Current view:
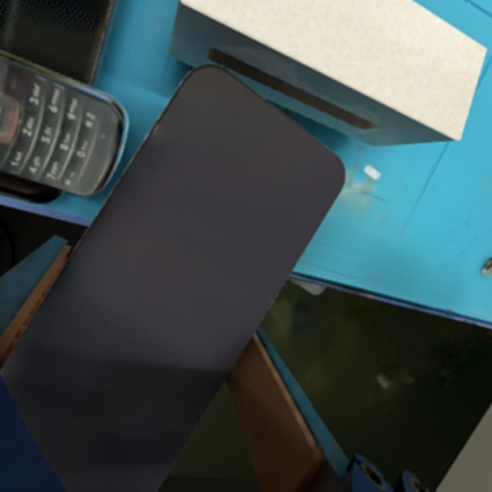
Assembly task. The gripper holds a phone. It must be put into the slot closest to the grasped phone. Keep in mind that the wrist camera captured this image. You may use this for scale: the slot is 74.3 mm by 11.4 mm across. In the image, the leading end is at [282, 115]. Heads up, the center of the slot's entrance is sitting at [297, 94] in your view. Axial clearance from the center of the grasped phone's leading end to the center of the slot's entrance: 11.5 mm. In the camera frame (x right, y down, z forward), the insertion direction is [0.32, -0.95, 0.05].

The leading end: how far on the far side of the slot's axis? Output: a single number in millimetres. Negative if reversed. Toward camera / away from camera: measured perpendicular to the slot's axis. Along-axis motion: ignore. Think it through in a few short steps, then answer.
Leading end at [282, 115], slot at [297, 94]
Gap along the axis ≈ 11.5 mm
Pushed straight in, it lands at [291, 86]
Its miss has a component of 5.3 px to the near side
Scale that way ≈ 1.0 px/mm
Offset = 5.3 / 1.0 = 5.3 mm
=> -5.3
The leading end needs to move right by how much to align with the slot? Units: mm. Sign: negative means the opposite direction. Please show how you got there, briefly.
Leading end at [282, 115], slot at [297, 94]
Gap along the axis ≈ 11.5 mm
Pushed straight in, it lands at [291, 86]
Its miss has a component of 7.3 px left
Scale that way ≈ 2.65 px/mm
Offset = 7.3 / 2.65 = 2.8 mm
=> 2.8
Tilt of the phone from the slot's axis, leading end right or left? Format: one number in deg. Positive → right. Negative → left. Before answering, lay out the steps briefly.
Leading end at [282, 115]
50 mm back along its center line: [210, 231]
If it were straight, that would be at [239, 245]
The difference has a component of 32.3 px left
At about 2.75 px/mm, that's 32.3 / 2.75 = 11.7 mm
Its tail end leans asin(11.7 / 50) = 14° that way, so its leading end points right
=> 14
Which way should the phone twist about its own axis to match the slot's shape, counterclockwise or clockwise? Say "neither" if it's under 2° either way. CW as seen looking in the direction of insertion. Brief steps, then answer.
Across its leading end, its midline runs from [212, 62] to [340, 160]
Matched to the slot, that would run from [211, 63] to [343, 160]
So it's rolled about 4° clockwise
=> counterclockwise
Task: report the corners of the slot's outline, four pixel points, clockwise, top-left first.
[211, 46], [381, 127], [362, 130], [204, 57]
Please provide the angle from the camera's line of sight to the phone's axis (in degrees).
75
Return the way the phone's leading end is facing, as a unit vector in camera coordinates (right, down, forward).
[0.53, -0.85, 0.03]
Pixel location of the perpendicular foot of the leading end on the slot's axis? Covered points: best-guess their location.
[288, 121]
